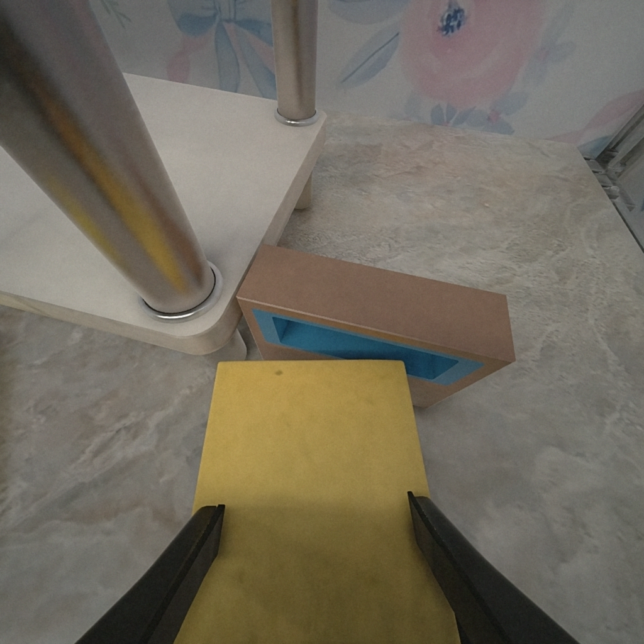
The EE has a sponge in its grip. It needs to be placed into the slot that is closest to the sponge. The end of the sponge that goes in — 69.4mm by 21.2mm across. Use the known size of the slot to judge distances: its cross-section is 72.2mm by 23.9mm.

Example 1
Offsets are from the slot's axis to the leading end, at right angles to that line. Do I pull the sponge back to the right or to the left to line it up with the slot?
right

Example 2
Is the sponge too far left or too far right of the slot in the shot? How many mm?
Left, 17 mm

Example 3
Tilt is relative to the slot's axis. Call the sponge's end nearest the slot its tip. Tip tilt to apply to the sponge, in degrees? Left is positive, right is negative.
-16°

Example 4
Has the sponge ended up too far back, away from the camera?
Yes
